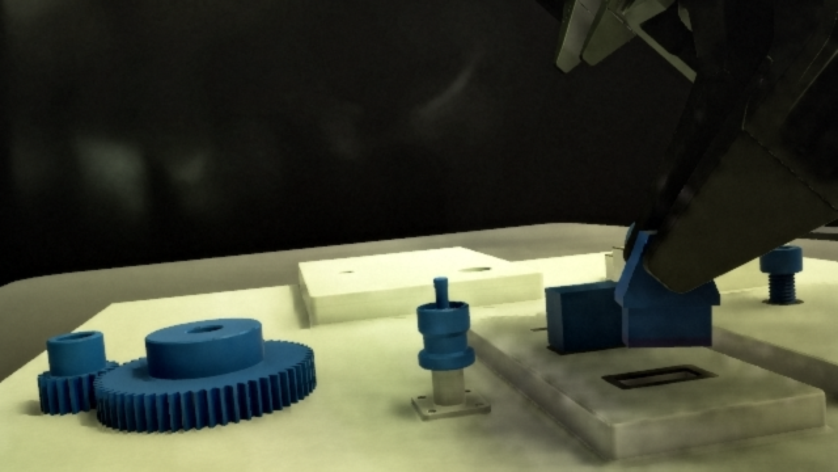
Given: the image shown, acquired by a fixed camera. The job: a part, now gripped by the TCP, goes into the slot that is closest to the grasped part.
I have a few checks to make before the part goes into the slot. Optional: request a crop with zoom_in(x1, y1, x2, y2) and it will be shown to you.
zoom_in(580, 250, 800, 470)
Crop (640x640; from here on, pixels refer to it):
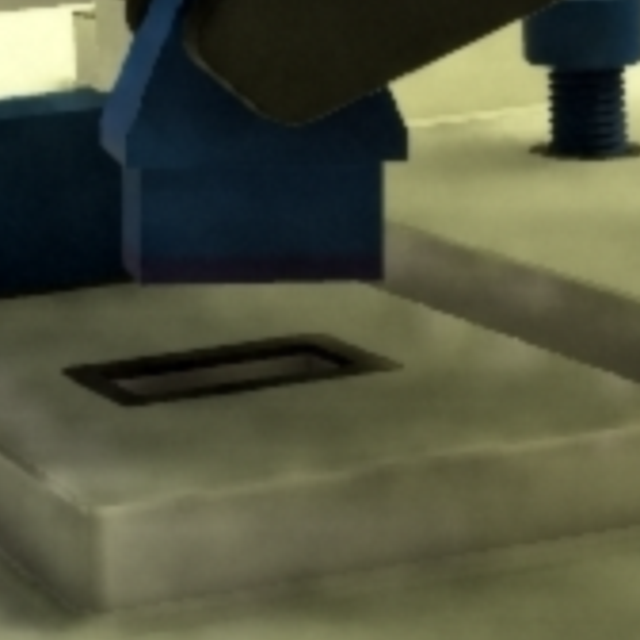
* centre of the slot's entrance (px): (226, 368)
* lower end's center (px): (250, 273)
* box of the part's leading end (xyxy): [123, 260, 383, 285]
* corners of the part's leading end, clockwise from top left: (123, 265), (356, 260), (383, 281), (140, 285)
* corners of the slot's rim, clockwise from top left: (95, 372), (309, 342), (361, 364), (139, 396)
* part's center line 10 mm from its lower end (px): (250, 147)
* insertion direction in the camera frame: [0.08, 0.99, 0.08]
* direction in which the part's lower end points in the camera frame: [0.04, 0.99, 0.09]
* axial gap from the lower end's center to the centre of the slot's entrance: 9 mm
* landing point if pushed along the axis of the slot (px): (256, 379)
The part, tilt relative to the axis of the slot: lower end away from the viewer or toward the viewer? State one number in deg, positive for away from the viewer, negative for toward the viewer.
0
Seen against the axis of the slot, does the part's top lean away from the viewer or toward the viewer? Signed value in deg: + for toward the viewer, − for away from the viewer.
0
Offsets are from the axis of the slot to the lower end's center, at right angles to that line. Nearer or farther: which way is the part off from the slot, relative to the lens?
Nearer
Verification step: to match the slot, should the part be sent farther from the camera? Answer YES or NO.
YES
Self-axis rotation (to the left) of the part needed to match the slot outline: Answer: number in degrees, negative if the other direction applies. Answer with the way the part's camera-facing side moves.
-15
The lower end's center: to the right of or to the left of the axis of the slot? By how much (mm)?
right, 2 mm
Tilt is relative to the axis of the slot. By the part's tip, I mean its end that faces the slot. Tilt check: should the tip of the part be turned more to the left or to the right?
right
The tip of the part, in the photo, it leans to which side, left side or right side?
left
